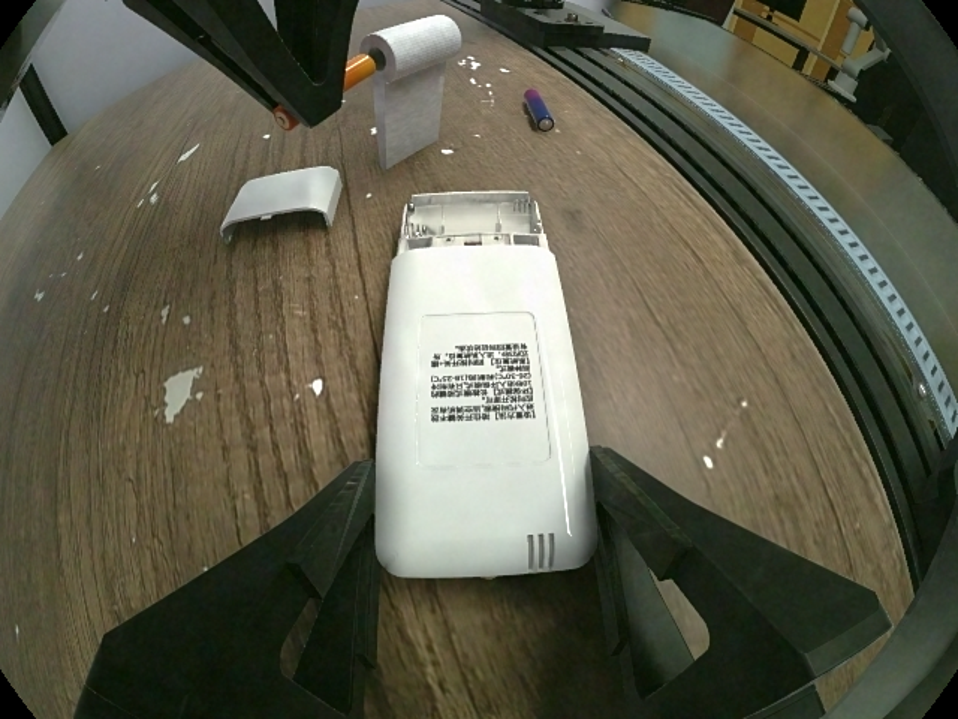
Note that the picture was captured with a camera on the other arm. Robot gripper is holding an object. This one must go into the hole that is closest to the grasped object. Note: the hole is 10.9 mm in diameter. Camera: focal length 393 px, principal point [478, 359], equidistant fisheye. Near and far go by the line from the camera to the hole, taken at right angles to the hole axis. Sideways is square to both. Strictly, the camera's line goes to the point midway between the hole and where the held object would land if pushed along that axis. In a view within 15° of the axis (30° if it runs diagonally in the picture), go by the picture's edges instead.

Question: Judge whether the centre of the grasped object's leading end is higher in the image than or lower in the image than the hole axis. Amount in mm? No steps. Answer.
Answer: 0.6 mm lower
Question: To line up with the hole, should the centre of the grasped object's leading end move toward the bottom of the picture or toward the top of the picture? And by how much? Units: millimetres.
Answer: 0.6 mm up
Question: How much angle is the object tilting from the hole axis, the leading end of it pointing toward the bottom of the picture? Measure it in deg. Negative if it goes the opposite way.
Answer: -7.2
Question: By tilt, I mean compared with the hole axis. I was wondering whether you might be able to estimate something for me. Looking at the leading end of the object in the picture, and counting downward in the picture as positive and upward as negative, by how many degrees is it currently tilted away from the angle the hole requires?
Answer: -7.2°
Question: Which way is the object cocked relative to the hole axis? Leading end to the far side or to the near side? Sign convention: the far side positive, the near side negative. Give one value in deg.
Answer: 4.8
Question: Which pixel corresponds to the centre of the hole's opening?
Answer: [376, 59]
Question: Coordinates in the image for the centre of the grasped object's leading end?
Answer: [367, 64]
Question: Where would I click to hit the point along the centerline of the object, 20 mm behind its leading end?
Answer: [330, 86]
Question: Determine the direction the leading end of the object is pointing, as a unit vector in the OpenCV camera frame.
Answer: [0.52, -0.78, 0.34]
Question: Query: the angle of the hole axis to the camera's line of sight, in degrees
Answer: 54.3
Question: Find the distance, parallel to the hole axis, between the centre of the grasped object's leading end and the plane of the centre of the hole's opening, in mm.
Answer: 5.1 mm
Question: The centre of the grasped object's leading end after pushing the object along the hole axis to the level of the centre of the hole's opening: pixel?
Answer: [377, 60]
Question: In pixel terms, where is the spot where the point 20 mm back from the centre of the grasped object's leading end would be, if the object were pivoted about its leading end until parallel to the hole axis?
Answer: [325, 82]
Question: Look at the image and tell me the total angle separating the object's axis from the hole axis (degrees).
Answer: 8.7
